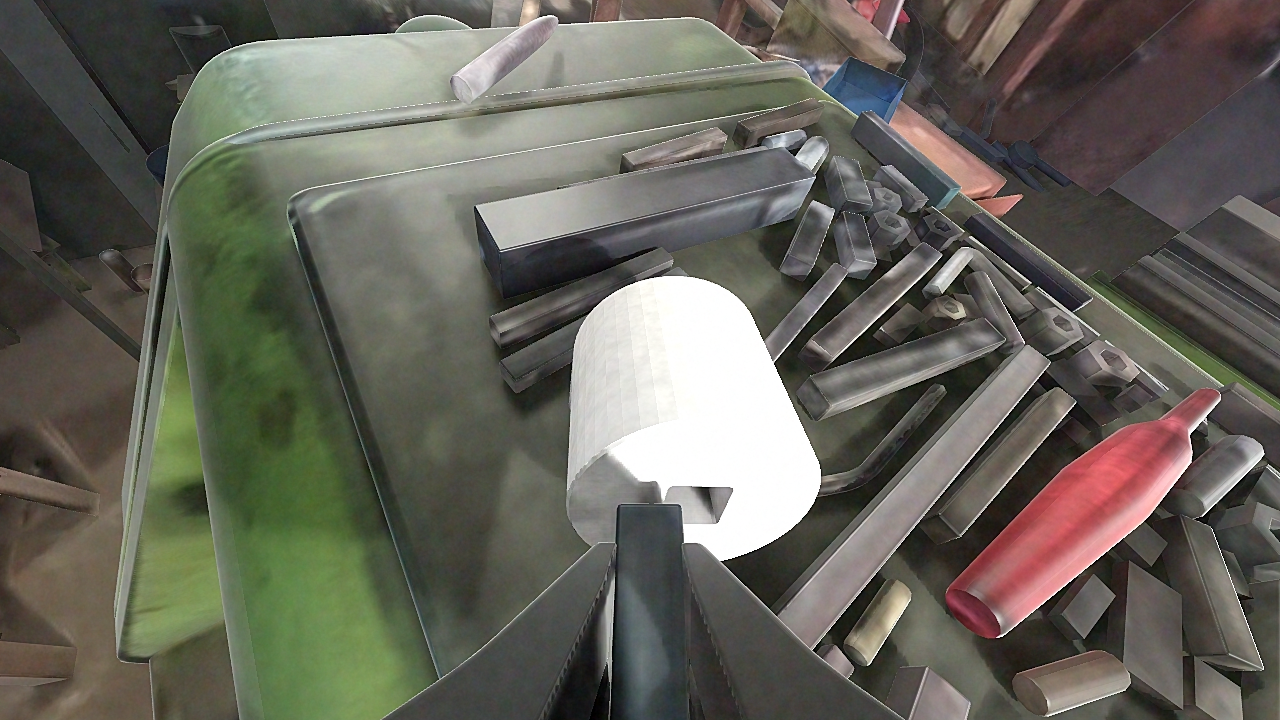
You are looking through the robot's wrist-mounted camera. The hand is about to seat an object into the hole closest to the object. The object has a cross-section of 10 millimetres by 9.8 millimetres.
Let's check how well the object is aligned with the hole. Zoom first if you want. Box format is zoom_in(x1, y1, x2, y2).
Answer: zoom_in(450, 300, 870, 720)
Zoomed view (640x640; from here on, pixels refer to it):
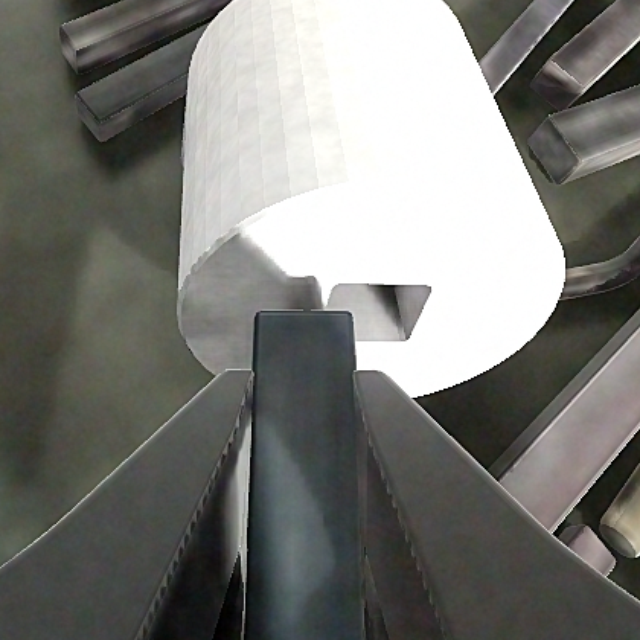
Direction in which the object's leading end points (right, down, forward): [0.01, -0.80, 0.60]
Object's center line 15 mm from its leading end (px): [304, 490]
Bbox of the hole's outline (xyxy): [314, 282, 434, 342]
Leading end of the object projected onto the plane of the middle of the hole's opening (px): [300, 293]
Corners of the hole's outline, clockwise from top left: [333, 282], [434, 285], [407, 342], [314, 341]
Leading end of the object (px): [304, 325]
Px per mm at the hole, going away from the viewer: 5.0
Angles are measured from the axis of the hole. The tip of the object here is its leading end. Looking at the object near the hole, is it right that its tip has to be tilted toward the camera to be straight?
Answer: No
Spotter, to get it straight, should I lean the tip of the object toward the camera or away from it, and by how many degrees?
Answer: Away from the camera, 12°
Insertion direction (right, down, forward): [-0.08, -0.64, 0.76]
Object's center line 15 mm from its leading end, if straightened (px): [320, 479]
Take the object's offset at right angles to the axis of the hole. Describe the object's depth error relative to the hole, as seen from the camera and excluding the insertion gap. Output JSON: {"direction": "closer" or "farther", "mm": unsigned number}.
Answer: {"direction": "closer", "mm": 5.9}
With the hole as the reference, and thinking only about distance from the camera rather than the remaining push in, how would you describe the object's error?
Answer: Closer to the camera than the target
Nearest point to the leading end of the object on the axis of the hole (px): [378, 345]
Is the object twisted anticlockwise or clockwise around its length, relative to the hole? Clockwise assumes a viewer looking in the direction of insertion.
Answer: Anticlockwise
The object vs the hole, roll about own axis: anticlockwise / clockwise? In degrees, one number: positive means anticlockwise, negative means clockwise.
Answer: 10
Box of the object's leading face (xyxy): [253, 307, 354, 341]
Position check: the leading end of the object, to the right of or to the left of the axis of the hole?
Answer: Left
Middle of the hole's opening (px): [372, 314]
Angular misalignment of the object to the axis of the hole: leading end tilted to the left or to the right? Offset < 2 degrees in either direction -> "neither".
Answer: Right
